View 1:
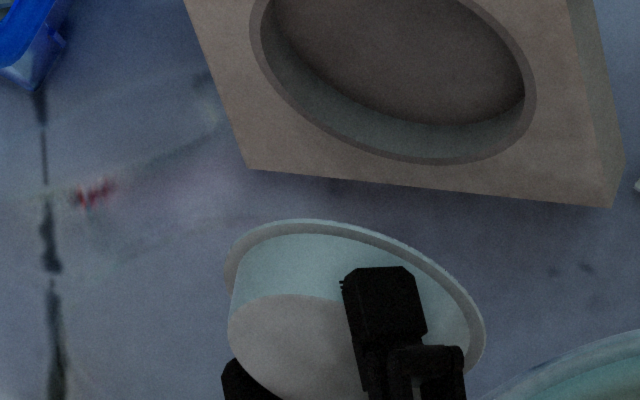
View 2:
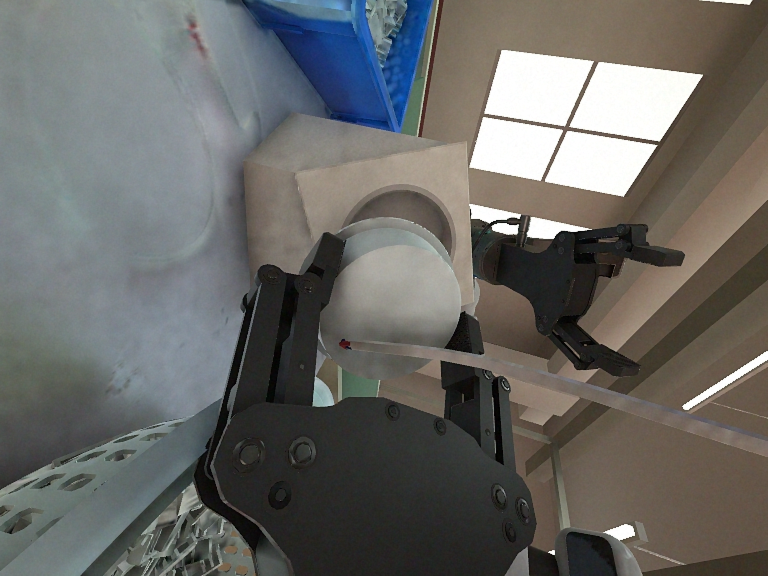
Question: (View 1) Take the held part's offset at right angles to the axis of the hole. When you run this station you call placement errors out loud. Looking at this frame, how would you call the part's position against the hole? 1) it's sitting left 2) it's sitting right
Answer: 2
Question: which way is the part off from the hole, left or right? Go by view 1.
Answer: right
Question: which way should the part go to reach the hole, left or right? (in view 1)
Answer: left
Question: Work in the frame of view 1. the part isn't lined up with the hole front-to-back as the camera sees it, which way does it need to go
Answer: forward, toward the camera
